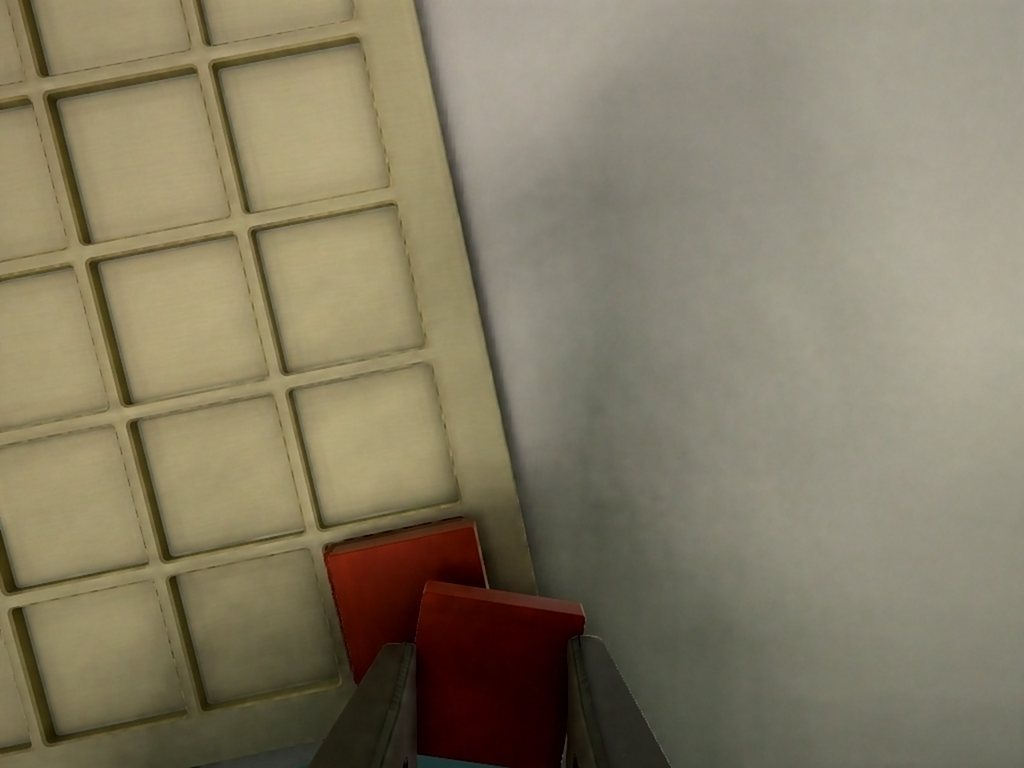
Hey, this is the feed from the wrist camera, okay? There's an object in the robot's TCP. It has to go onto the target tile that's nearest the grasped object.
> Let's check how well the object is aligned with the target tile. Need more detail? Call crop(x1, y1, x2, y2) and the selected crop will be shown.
crop(110, 148, 730, 768)
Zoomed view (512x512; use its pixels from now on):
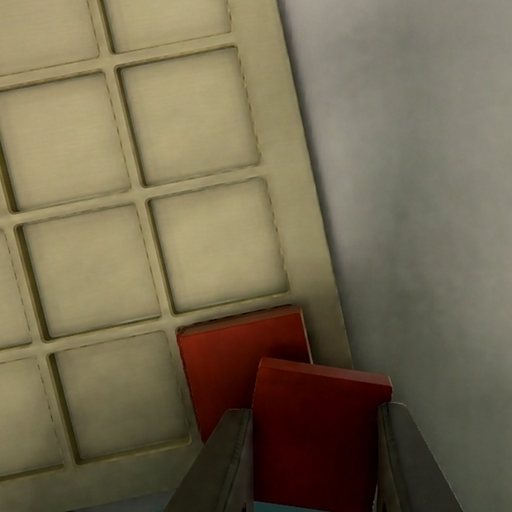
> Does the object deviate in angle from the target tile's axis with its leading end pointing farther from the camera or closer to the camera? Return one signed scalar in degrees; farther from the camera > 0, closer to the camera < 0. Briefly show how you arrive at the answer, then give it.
If it were straight, the object would be seen about 28° from end-on
It's seen about 27° from end-on
Its tail end leans 28 - 27 = 1° closer to the camera, so its leading end points farther from the camera
=> 1
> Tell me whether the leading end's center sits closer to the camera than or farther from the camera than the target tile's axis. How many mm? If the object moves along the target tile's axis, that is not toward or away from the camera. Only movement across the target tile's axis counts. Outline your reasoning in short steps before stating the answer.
Leading end at [315, 428], target tile at [252, 383]
Gap along the axis ≈ 6.5 mm
Pushed straight on, it lands at [315, 412]
Its miss has a component of 21.2 px farther from the camera
Scale that way ≈ 4.74 px/mm
Offset = 21.2 / 4.74 = 4.5 mm
=> 4.5 mm farther
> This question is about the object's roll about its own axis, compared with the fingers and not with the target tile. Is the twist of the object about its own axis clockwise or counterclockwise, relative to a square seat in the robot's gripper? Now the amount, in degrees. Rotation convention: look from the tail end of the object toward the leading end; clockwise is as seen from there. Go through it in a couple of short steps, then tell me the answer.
Across its leading end, its midline runs from [251, 419] to [379, 437]
Square in the fingers, that would run from [250, 429] to [379, 428]
So it's rolled about 9° clockwise
=> 9 degrees clockwise
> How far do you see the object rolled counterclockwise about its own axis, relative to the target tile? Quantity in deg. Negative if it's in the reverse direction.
-21
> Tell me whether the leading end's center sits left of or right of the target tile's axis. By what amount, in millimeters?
13.6 mm right
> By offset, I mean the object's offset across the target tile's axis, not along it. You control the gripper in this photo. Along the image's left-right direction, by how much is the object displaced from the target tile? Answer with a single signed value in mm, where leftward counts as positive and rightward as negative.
-13.6 mm
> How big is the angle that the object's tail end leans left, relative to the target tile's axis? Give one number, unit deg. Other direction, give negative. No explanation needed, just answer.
1
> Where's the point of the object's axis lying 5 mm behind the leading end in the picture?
[315, 442]
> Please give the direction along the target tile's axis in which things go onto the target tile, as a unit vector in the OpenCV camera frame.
[-0.03, -0.06, 1.00]
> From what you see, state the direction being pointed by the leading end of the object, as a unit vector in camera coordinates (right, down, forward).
[-0.02, -0.04, 1.00]
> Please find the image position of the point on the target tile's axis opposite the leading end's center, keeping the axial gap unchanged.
[248, 398]
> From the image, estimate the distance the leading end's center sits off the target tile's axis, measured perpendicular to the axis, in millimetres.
14.3
